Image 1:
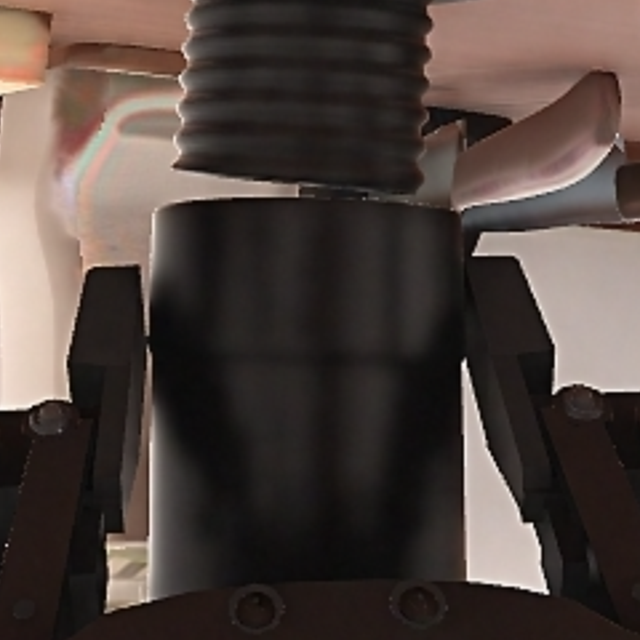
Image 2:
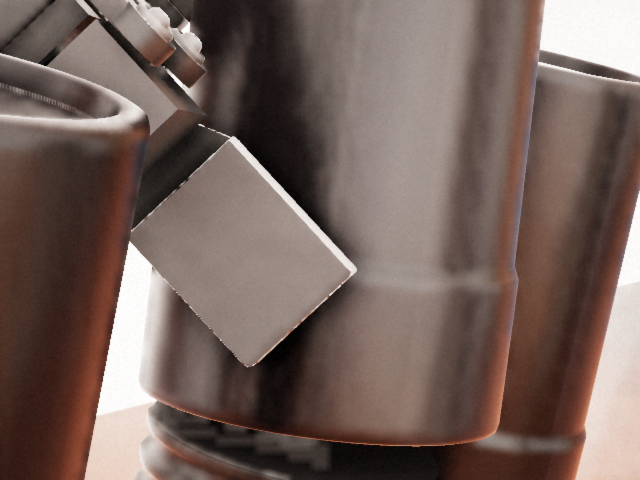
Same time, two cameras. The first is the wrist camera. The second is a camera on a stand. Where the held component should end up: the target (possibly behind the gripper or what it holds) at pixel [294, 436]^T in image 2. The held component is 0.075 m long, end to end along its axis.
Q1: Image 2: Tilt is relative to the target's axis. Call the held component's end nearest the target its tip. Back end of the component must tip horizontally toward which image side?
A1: Right

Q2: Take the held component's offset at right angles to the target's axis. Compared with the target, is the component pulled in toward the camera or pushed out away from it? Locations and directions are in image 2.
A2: Pushed out

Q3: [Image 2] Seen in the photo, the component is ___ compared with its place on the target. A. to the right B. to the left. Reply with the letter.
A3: A

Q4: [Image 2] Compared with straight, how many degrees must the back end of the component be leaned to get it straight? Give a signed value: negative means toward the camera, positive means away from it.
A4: -4.8°
